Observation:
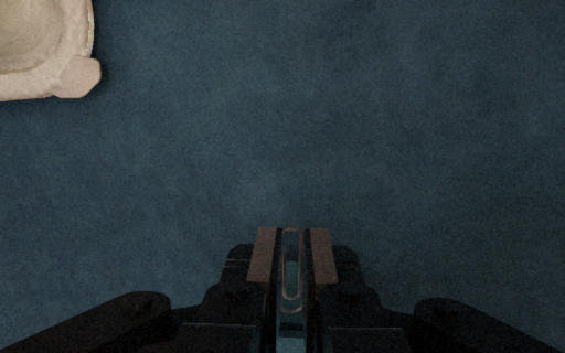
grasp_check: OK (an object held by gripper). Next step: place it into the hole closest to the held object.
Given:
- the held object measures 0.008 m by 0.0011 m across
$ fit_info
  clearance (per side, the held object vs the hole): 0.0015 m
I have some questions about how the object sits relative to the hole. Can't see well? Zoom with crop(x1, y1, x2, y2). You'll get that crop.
crop(200, 183, 370, 353)
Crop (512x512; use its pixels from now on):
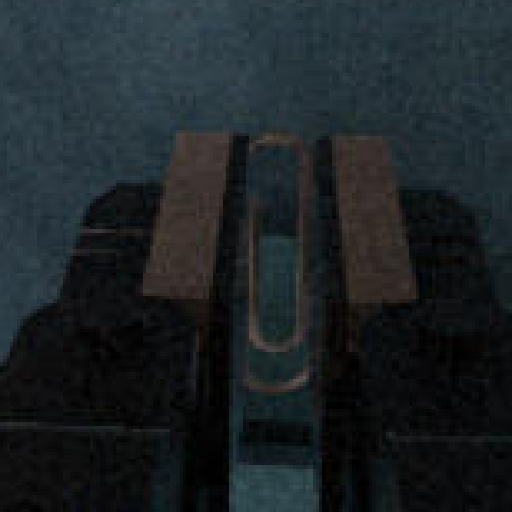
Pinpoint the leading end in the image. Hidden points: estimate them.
(277, 392)
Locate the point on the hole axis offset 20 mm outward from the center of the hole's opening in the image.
(262, 252)
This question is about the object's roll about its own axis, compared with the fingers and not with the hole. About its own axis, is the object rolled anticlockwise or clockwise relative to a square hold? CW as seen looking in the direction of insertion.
anticlockwise
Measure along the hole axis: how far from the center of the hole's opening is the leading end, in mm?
4.5 mm
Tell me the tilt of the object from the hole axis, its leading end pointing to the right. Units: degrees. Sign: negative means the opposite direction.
-5
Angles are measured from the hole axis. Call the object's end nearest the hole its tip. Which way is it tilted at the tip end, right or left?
left
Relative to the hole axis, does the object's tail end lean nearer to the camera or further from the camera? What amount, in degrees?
nearer, 2°
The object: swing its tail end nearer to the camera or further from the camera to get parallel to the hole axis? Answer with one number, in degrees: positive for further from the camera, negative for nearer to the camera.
+2
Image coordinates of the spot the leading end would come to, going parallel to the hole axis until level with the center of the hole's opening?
(280, 432)
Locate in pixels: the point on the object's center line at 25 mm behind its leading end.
(279, 163)
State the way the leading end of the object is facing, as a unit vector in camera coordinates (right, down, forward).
[0.00, 0.93, 0.36]
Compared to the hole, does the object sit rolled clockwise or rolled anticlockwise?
anticlockwise
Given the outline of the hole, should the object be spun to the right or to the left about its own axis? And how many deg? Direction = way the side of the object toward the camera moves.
left, 23°
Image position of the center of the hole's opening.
(278, 432)
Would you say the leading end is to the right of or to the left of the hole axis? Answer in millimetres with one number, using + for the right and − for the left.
+0.2
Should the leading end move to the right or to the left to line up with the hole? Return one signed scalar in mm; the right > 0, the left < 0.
-0.2
